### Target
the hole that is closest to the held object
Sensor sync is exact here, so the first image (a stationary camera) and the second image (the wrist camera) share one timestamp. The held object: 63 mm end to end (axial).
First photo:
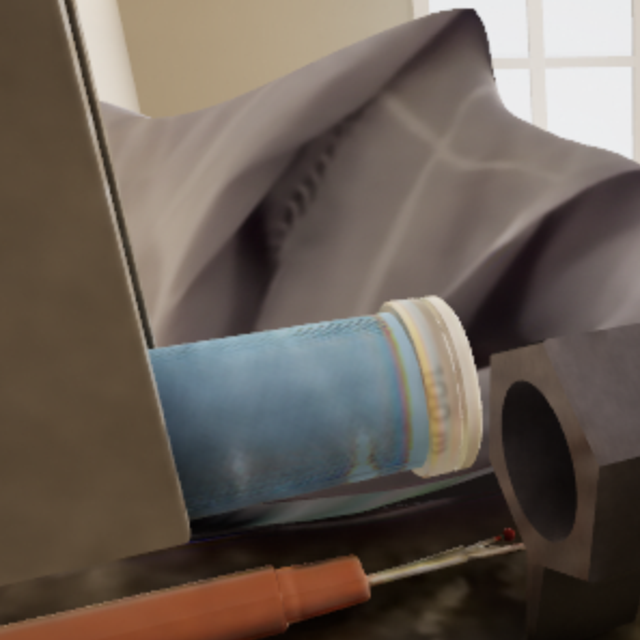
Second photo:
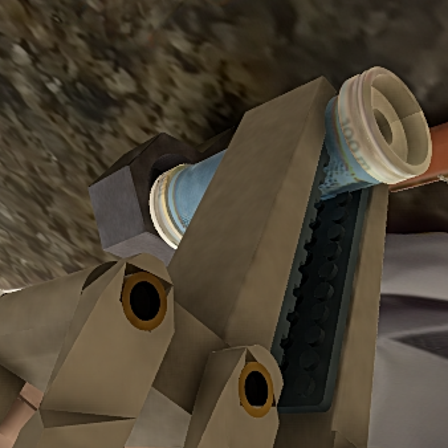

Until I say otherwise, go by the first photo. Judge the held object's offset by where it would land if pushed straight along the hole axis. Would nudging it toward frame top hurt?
Yes
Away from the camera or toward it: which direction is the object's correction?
Away from the camera.
